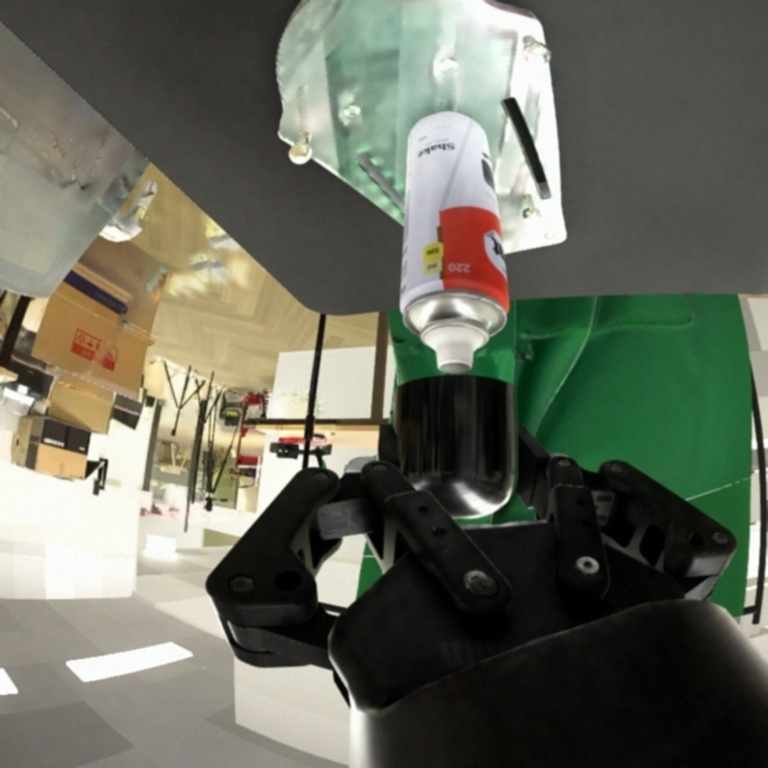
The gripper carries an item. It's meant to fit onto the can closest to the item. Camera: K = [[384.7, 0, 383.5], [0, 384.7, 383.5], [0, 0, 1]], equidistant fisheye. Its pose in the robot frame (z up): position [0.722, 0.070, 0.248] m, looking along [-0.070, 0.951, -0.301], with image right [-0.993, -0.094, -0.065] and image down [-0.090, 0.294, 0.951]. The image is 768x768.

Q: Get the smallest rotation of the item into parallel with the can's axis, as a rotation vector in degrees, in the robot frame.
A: [0, 1, 0]

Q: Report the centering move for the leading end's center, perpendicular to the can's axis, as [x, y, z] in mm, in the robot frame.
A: [-0.4, 2.8, 0.0]

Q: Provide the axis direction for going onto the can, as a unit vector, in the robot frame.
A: [0.00, 0.00, -1.00]

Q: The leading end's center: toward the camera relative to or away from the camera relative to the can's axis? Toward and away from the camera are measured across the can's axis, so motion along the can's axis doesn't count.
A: toward

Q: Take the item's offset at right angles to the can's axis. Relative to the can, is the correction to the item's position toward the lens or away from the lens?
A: Away from the lens

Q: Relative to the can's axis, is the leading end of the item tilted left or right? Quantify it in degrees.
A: 1 deg left
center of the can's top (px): (454, 368)
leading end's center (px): (455, 393)
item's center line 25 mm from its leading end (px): (455, 451)
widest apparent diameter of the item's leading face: 123 px
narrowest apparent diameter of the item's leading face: 34 px
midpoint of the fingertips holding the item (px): (449, 440)
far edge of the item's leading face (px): (455, 408)
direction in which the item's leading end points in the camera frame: [0.04, -0.96, 0.29]
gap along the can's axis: 12.7 mm
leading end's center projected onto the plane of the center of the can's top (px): (455, 366)
